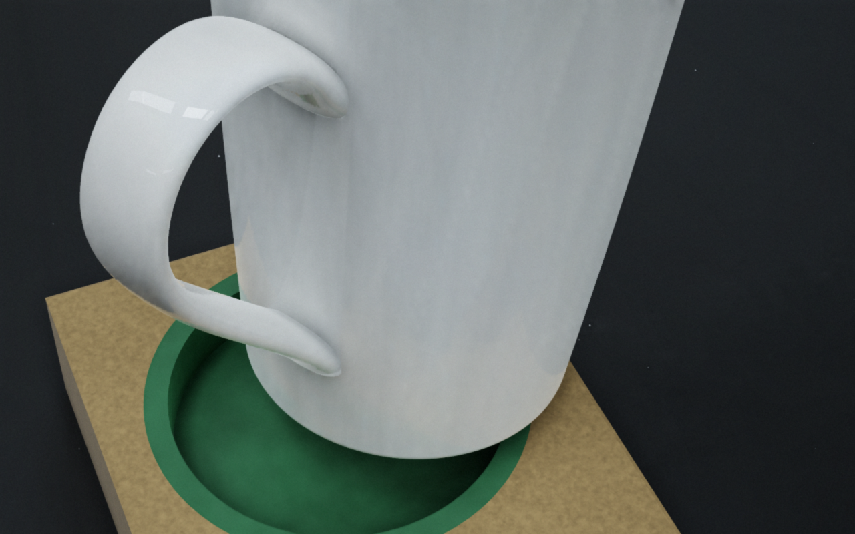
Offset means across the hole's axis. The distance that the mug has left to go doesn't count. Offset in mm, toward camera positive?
-10.9 mm
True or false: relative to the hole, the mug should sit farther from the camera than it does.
False
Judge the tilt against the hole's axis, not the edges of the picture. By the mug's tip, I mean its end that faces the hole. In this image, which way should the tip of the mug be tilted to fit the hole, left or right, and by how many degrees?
Right, 3 degrees
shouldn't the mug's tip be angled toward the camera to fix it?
no
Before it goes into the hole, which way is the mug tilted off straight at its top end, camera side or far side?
Far side
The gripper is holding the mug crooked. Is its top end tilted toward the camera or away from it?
away
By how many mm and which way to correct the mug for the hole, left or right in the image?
14.2 mm left
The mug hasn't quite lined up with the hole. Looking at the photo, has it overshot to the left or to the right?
It has overshot to the right.
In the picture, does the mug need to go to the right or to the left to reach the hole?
It needs to go to the left.
